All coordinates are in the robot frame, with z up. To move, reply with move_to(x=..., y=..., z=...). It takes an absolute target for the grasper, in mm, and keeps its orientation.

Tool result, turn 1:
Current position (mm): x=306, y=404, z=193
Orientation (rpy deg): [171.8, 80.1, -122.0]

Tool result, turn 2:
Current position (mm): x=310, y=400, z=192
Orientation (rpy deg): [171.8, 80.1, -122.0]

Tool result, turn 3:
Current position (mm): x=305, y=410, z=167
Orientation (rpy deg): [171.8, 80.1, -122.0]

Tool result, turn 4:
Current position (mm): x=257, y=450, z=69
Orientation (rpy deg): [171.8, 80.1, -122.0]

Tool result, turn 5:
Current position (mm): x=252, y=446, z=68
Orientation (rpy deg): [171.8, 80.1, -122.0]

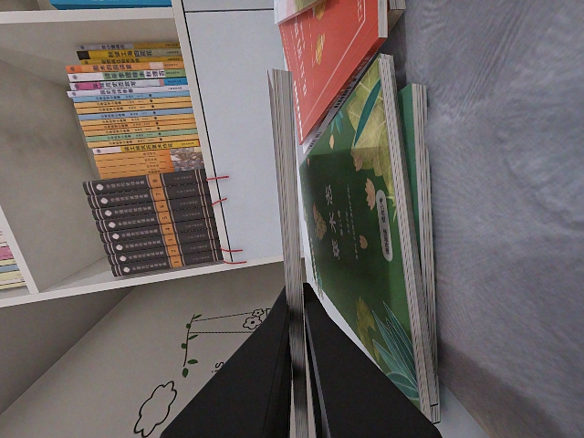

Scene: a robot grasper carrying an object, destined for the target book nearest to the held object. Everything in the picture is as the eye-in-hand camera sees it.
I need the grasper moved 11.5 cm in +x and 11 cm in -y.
move_to(x=367, y=336, z=68)

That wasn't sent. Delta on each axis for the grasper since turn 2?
x=-58, y=46, z=-124
